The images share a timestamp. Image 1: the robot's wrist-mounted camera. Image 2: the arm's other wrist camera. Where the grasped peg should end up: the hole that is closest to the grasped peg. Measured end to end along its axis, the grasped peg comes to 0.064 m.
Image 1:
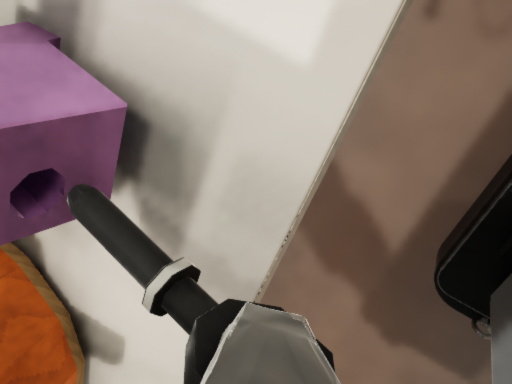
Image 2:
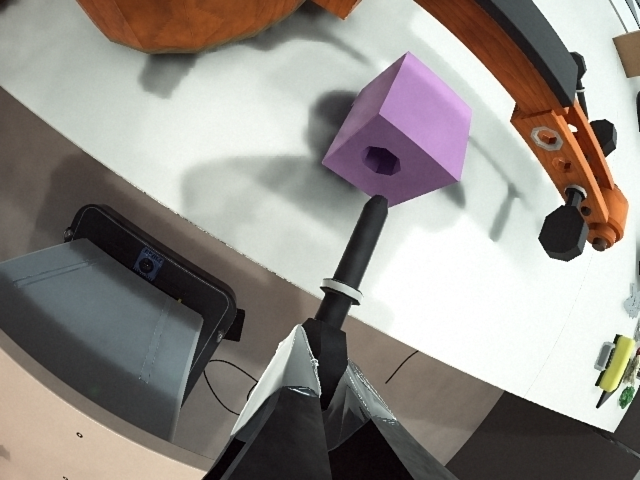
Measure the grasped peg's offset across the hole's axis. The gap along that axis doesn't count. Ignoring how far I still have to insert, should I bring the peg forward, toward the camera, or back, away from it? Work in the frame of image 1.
I should bring it back.
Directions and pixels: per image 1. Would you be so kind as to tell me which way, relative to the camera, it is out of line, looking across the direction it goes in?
Toward the camera
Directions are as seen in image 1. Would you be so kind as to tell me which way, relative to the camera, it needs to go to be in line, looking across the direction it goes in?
Away from the camera
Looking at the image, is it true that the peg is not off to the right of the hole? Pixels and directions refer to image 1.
No
